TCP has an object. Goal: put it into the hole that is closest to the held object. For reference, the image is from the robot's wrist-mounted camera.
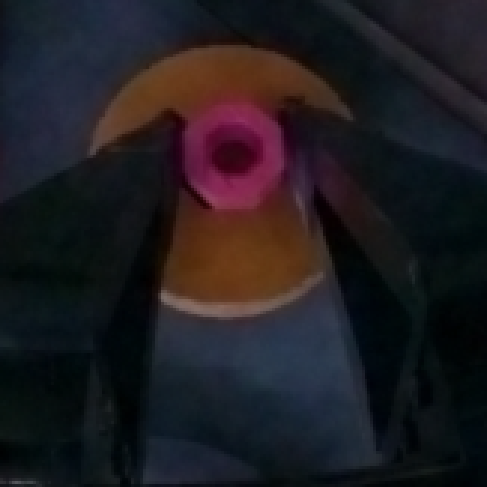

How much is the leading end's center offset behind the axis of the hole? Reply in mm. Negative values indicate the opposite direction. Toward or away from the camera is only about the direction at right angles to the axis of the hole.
-1.0
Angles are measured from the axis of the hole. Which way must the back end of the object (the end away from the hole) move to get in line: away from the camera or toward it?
Away from the camera
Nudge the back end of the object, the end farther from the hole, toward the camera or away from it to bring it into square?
Away from it
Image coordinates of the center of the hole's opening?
(225, 165)
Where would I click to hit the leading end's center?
(233, 164)
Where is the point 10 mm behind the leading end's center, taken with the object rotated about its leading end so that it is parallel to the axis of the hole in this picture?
(233, 147)
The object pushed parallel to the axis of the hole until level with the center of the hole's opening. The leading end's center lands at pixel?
(233, 169)
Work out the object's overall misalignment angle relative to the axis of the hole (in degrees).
7°
